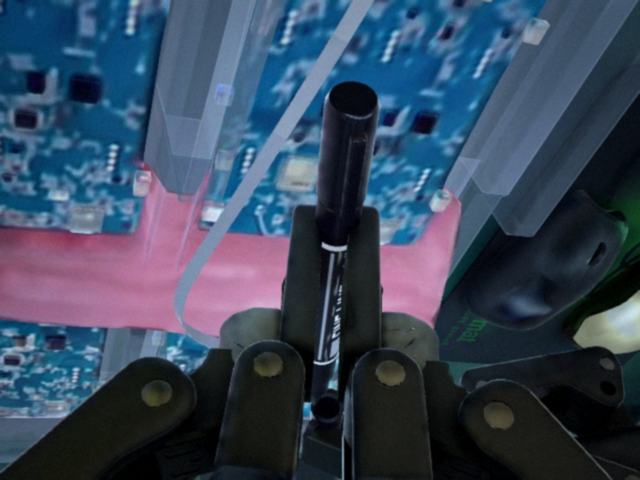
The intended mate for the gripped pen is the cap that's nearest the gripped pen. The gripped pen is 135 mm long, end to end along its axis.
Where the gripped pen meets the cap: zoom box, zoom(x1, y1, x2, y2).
zoom(270, 330, 370, 430)
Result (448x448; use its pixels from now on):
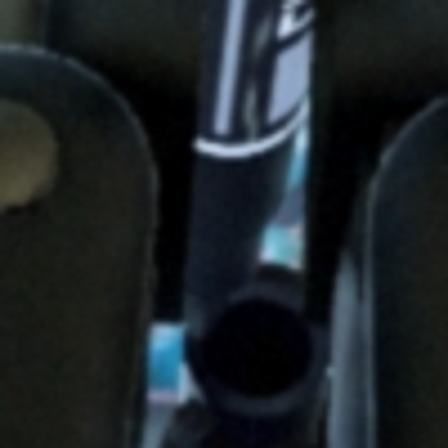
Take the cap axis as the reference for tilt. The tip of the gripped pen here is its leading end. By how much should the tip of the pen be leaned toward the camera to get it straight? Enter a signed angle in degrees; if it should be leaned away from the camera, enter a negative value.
6°
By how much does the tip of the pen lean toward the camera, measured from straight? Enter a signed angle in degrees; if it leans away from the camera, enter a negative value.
-6°
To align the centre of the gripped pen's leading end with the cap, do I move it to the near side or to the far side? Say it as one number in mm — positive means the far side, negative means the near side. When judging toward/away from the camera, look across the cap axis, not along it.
0
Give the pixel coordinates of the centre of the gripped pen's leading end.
(197,332)
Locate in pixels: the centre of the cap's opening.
(257,348)
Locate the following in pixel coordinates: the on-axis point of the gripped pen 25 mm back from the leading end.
(216,185)
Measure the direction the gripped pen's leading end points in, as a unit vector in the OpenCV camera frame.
[-0.06, 0.58, 0.81]
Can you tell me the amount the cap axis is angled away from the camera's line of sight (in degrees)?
29
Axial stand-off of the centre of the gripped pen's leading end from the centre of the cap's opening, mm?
1 mm
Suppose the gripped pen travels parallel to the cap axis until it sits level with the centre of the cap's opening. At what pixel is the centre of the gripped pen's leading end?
(196,338)
